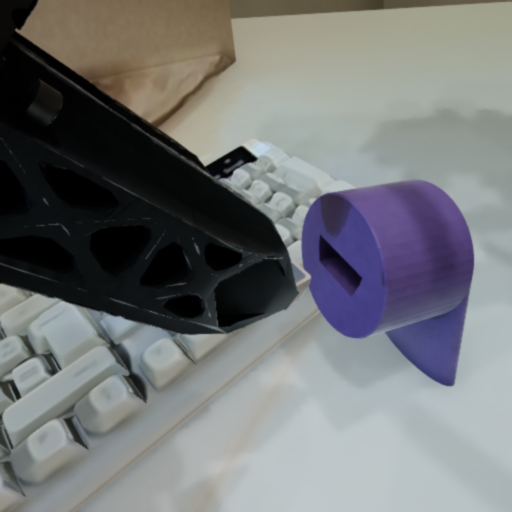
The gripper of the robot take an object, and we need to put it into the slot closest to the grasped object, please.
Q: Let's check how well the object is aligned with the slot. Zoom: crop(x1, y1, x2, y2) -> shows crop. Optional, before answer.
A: crop(210, 110, 460, 360)
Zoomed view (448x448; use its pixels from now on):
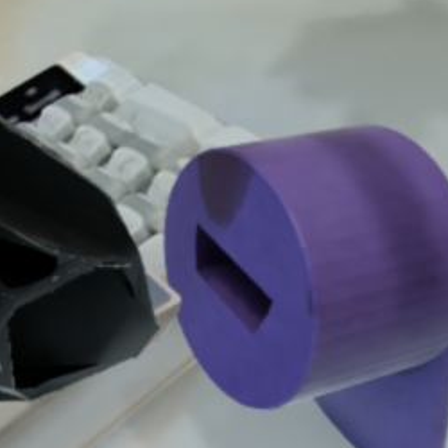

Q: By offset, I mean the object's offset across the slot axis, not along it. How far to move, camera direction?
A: 13.3 mm away from the camera.

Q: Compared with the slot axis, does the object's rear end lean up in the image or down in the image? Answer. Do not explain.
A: Down

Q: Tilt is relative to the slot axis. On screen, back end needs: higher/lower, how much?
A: Higher, 14°

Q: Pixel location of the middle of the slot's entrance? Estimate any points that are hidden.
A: x=228, y=281

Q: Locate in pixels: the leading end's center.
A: x=137, y=277

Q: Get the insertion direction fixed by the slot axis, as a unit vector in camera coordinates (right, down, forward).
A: [0.91, -0.19, 0.37]

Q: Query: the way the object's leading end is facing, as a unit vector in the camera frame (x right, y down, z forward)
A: [0.84, -0.42, 0.33]

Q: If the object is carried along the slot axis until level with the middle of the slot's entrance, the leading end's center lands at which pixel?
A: x=264, y=249
